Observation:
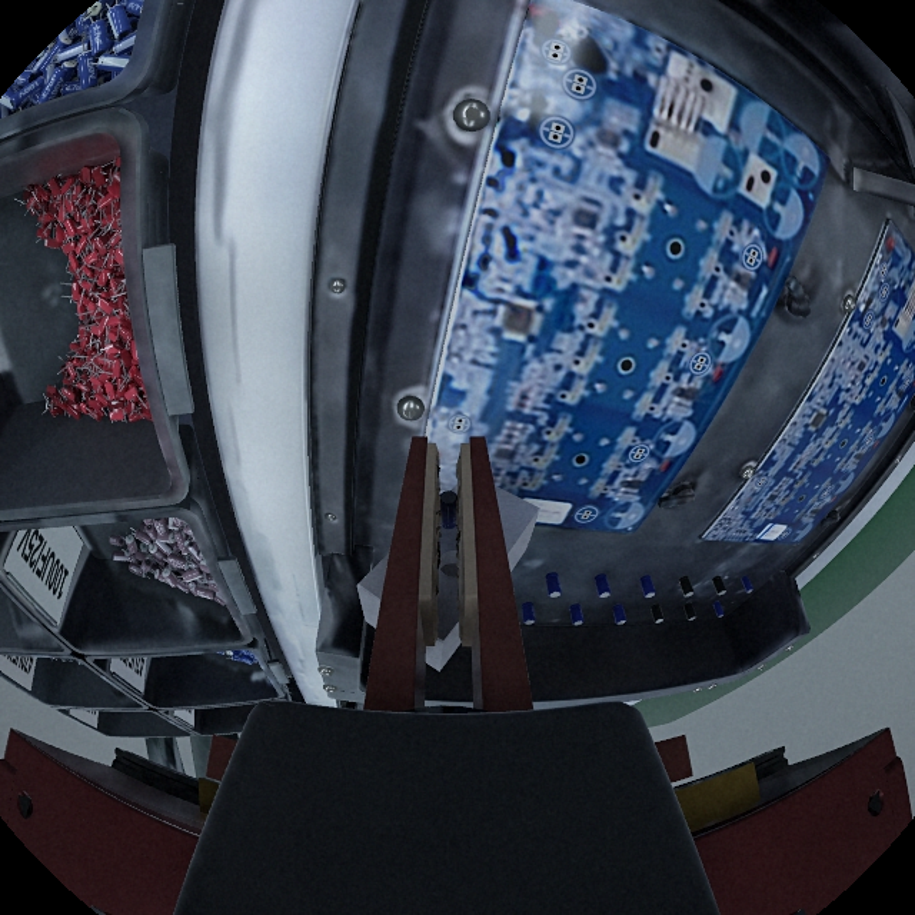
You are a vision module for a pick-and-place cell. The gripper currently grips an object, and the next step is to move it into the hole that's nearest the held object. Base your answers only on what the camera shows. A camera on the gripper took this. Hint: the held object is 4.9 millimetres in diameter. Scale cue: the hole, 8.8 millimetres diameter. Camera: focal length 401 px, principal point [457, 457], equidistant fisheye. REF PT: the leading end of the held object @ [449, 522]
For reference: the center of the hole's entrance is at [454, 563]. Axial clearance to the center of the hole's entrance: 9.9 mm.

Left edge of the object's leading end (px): [439, 522]
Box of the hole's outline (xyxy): [438, 550, 470, 576]
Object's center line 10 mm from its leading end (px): [448, 499]
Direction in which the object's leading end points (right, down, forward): [0.00, 0.70, 0.71]
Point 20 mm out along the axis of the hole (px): [460, 516]
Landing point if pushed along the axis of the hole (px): [446, 545]
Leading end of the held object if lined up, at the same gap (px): [457, 541]
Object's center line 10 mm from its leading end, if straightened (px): [451, 497]

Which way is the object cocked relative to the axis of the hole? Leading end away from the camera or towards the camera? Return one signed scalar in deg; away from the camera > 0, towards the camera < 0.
5.1

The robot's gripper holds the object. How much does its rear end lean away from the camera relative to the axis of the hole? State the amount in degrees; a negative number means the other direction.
-5.1

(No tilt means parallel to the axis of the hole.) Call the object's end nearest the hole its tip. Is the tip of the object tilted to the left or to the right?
The tip is tilted to the right.

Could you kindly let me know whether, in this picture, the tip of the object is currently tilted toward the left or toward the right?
The tip is tilted toward the right.

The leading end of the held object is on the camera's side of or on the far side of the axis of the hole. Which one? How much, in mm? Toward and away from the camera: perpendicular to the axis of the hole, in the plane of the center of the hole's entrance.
Far side, 6.0 mm

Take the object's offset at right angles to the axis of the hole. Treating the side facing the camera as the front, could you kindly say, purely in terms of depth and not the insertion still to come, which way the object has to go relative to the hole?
Toward the front
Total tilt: 6.3°
